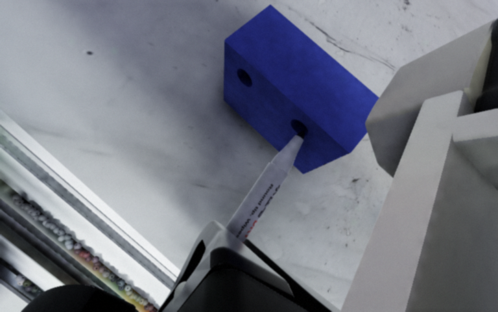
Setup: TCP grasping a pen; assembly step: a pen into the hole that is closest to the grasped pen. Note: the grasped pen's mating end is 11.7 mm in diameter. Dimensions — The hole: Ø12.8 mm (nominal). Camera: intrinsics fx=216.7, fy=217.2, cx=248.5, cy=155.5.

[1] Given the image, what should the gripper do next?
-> Tilt the pen's back end 9° to the left and 10° toward the viewer, pivoting on its leading end. Shift the pen 3.4 mm to the left and 0.9 mm away from the viewer. Then push it straight in.
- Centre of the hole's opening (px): (299, 127)
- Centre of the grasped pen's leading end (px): (303, 131)
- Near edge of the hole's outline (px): (303, 123)
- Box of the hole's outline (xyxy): [290, 119, 308, 135]
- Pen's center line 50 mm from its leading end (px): (256, 202)
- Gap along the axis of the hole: 0.0 mm
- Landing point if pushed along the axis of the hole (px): (303, 131)
